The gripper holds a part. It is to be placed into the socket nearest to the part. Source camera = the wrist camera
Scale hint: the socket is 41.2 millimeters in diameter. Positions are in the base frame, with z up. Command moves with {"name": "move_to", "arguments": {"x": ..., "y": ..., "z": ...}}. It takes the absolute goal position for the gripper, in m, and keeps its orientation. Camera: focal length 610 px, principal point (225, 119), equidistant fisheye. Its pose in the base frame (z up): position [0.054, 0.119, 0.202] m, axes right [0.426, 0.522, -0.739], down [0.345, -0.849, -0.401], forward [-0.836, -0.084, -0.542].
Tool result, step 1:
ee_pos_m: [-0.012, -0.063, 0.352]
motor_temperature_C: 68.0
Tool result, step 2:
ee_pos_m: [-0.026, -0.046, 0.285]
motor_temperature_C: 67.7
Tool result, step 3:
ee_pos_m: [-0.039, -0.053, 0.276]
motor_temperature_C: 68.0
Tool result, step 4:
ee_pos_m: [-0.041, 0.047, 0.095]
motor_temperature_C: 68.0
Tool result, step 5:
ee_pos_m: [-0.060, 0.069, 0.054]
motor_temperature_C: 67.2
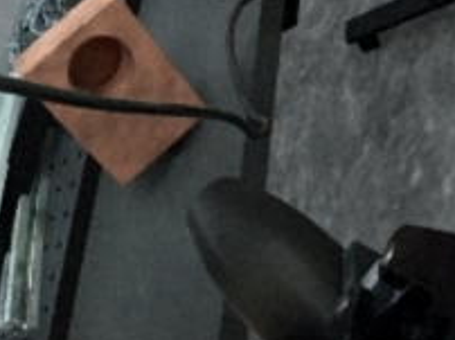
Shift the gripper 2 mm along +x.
{"name": "move_to", "arguments": {"x": -0.058, "y": 0.069, "z": 0.054}}

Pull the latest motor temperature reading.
67.2 C
